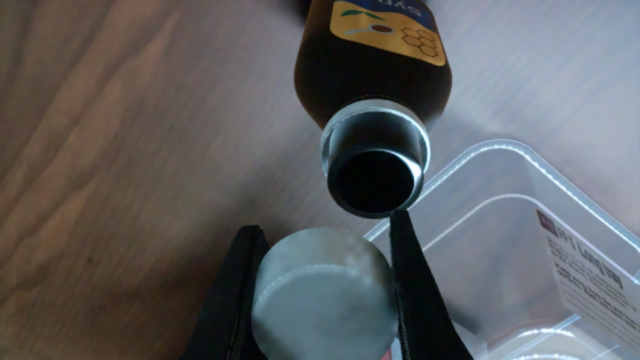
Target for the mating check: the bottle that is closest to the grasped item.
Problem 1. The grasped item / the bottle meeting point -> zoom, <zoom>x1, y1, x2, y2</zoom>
<zoom>220, 70, 510, 360</zoom>
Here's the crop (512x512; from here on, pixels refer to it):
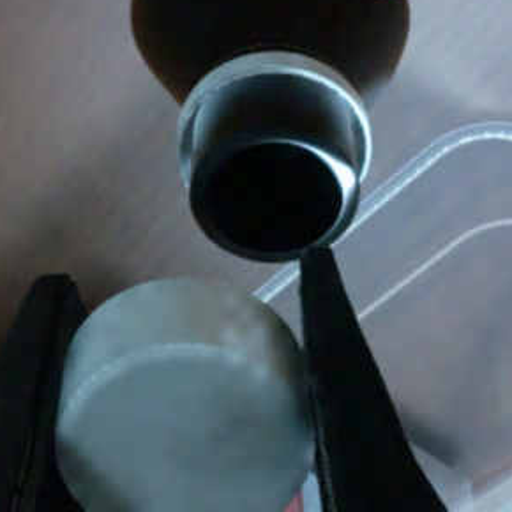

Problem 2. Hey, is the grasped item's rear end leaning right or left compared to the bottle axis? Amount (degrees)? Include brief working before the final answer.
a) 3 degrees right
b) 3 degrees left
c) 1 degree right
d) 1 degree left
Leading end at x=184, y=381
10 mm back along its center line: x=184, y=432
If it were straight, that would be at x=180, y=443
The difference has a component of 4.6 px right
At about 8.47 px/mm, that's 4.6 / 8.47 = 0.5 mm
Its rear end leans asin(0.5 / 10) = 3° that way, so its leading end points left
Answer: a

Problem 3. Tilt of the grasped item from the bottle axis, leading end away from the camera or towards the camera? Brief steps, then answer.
If it were straight, the grasped item would be seen about 46° from end-on
It's seen about 36° from end-on
Its rear end leans 46 - 36 = 10° towards the camera, so its leading end points away from the camera
Answer: Away

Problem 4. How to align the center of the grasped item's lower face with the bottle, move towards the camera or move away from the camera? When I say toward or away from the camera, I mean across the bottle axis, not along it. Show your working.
Leading end at x=184, y=381, bottle at x=273, y=199
Gap along the axis ≈ 29.1 mm
Pushed straight on, it lands at x=195, y=239
Its miss has a component of 41.9 px away from the camera
Scale that way ≈ 5.44 px/mm
Offset = 41.9 / 5.44 = 7.7 mm
Answer: Towards

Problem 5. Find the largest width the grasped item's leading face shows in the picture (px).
242 px

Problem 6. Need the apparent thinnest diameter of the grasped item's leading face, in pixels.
199 px

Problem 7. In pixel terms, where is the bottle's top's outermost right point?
x=361, y=201

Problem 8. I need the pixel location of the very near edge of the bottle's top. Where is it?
x=277, y=125

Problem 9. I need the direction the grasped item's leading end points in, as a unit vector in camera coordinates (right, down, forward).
[0.01, -0.43, 0.90]

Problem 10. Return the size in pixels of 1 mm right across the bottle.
7.0
